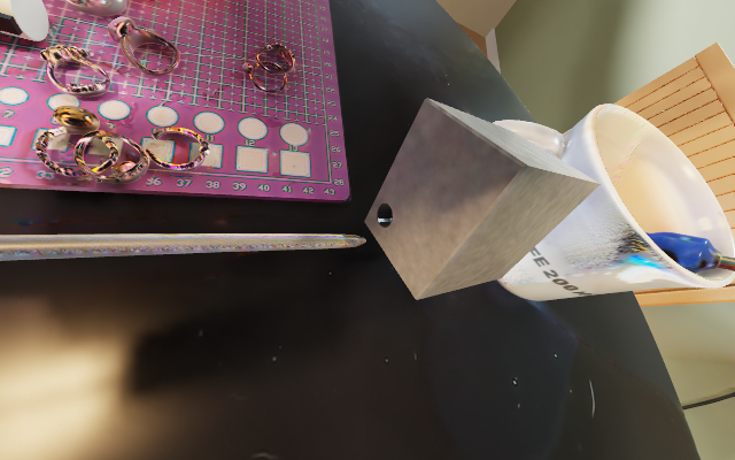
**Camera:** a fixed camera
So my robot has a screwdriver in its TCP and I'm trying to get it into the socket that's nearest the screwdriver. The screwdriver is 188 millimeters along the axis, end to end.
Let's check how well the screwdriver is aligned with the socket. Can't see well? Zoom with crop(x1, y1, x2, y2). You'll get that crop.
crop(250, 130, 420, 300)
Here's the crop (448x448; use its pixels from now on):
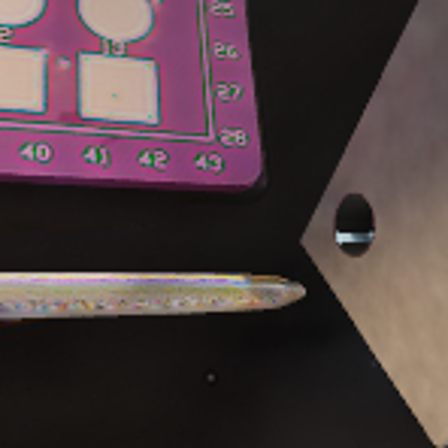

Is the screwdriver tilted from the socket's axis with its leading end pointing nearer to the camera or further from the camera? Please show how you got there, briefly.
If it were straight, the screwdriver would be seen about 55° from end-on
It's seen about 64° from end-on
Its rear end leans 64 - 55 = 9° further from the camera, so its leading end points nearer to the camera
Final answer: nearer

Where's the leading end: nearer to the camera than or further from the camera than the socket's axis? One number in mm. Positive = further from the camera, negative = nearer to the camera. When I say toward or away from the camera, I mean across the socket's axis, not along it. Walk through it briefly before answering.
Leading end at [304, 291], socket at [353, 223]
Gap along the axis ≈ 6.7 mm
Pushed straight in, it lands at [350, 289]
Its miss has a component of 5.3 px further from the camera
Scale that way ≈ 5.26 px/mm
Offset = 5.3 / 5.26 = 1.0 mm
Final answer: 1.0

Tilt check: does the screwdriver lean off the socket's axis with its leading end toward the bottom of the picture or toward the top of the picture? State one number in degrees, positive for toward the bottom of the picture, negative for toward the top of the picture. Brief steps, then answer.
Leading end at [304, 291]
30 mm back along its center line: [23, 290]
If it were straight, that would be at [32, 308]
The difference has a component of 15.6 px toward the top of the picture
At about 10.74 px/mm, that's 15.6 / 10.74 = 1.5 mm
Its rear end leans asin(1.5 / 30) = 3° that way, so its leading end points toward the bottom of the picture
Final answer: 3

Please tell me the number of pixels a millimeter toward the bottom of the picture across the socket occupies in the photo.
8.4

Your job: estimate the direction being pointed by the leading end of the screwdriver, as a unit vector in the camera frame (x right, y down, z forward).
[0.90, 0.02, 0.44]

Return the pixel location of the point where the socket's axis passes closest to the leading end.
[308, 223]
